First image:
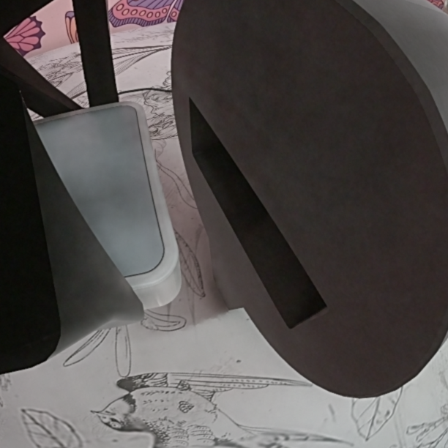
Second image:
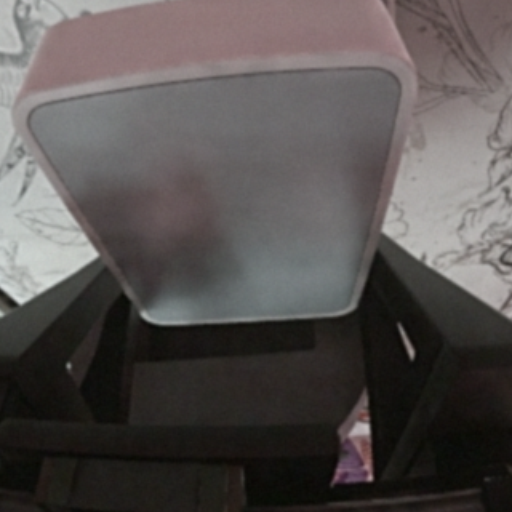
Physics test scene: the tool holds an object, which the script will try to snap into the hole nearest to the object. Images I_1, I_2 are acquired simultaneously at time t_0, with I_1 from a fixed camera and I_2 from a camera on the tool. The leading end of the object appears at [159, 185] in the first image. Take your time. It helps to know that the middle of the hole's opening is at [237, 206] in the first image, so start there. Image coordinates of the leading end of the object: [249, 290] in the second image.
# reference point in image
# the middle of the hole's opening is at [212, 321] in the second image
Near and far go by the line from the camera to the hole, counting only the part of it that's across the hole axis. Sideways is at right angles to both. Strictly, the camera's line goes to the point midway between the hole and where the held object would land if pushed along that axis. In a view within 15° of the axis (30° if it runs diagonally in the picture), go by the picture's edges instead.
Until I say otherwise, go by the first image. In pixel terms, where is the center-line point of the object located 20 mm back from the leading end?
[95, 197]

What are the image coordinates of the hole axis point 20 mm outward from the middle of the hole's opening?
[168, 230]

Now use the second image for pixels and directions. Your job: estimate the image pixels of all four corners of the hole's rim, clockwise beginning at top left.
[124, 297], [309, 277], [315, 349], [118, 363]

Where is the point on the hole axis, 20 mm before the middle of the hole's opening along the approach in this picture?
[198, 297]

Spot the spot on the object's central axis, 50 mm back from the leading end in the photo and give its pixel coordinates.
[234, 201]

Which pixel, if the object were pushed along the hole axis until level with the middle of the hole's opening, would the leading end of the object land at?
[258, 313]

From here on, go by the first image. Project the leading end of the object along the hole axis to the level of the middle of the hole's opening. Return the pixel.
[212, 168]

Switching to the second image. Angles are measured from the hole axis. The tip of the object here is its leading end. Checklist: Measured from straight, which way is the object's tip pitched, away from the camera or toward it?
The tip is pitched 5° away from the camera.

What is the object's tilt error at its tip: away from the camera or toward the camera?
The tip is off by 5° away from the camera.

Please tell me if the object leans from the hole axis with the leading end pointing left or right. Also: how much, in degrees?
Left, 4°

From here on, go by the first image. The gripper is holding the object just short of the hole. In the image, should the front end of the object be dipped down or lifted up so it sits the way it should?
up

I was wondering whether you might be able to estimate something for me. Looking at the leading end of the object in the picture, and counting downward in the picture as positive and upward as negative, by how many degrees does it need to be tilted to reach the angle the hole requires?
-7°

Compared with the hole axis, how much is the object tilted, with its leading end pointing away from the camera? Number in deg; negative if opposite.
-1
